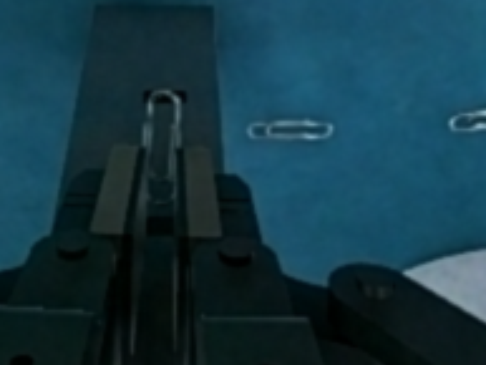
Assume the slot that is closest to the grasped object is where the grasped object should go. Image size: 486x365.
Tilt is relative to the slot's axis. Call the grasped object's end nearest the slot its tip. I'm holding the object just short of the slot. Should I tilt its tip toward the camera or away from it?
Away from the camera.
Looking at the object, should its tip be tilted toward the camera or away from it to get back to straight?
away
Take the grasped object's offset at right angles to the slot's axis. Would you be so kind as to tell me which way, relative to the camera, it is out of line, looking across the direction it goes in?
Away from the camera
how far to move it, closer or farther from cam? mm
closer, 1.6 mm
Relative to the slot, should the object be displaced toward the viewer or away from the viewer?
Toward the viewer
